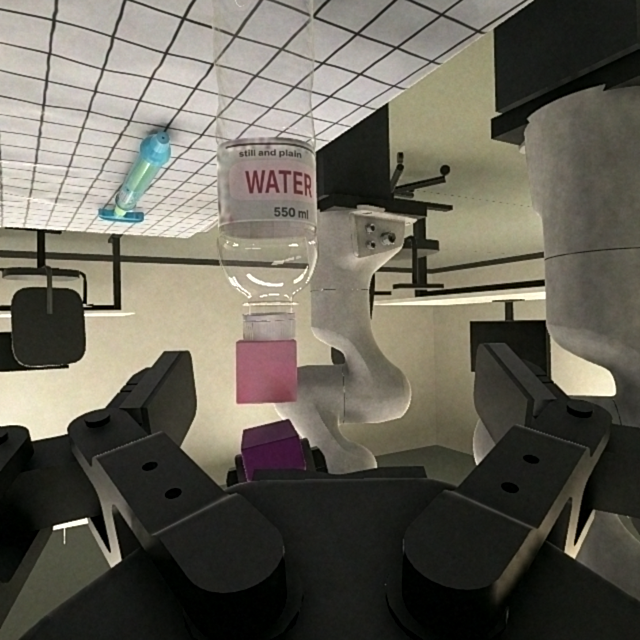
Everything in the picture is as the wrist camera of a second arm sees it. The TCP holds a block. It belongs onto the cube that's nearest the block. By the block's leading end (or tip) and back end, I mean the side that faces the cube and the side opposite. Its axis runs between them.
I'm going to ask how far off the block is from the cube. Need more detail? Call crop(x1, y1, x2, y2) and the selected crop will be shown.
crop(210, 380, 320, 490)
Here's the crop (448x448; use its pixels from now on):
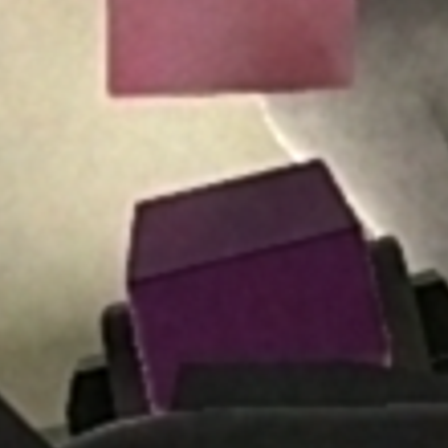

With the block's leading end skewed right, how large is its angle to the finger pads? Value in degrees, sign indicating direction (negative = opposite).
0

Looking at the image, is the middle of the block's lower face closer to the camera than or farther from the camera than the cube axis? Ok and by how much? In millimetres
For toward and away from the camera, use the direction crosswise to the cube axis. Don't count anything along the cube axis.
Hard to tell from this view: probably between 11.0 mm closer and 5.0 mm farther. A closer look or another angle would help.

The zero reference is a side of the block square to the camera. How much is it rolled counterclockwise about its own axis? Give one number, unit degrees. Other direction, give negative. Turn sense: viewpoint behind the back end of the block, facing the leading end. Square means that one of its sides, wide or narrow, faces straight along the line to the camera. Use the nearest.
0

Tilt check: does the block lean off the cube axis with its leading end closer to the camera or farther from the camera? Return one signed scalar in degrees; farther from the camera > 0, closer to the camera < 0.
2

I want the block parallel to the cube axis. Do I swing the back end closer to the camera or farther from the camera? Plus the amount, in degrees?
Farther, 2°

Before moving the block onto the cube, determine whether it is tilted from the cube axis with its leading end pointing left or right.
Left

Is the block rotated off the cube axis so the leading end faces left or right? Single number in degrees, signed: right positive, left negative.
-11

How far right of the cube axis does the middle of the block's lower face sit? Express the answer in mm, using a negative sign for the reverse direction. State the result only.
0.3
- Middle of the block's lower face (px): (235, 211)
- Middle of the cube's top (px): (230, 77)
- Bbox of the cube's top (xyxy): [103, 55, 357, 102]
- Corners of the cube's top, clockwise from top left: (116, 64), (341, 55), (357, 92), (103, 102)
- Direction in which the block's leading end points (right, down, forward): [-0.21, -0.98, 0.02]
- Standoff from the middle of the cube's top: 19.1 mm
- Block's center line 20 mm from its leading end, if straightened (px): (238, 352)
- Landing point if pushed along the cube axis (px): (232, 77)
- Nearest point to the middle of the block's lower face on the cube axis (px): (233, 211)
